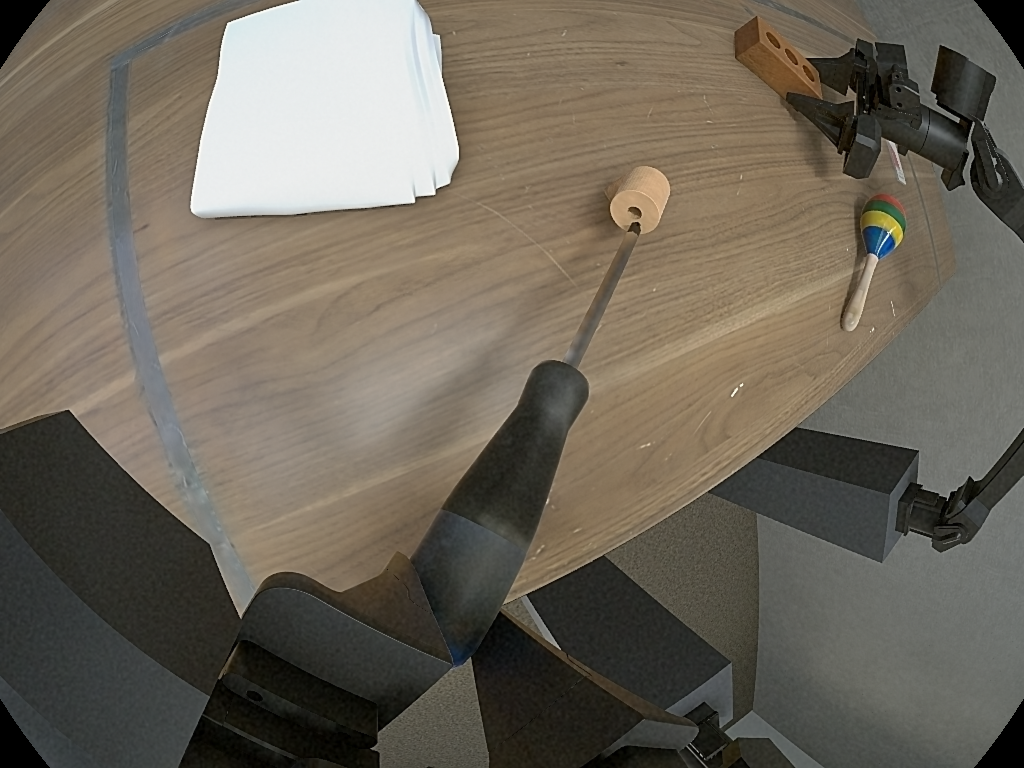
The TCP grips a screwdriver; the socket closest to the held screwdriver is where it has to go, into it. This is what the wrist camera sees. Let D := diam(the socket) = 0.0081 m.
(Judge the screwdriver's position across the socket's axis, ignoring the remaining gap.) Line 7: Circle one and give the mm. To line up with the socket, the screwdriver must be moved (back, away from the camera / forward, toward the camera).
Forward, toward the camera, 4.6 mm
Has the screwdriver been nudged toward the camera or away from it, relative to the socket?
Away from it
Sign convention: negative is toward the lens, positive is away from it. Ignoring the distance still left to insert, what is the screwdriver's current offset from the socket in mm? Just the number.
4.6
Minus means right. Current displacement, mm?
-4.1 mm
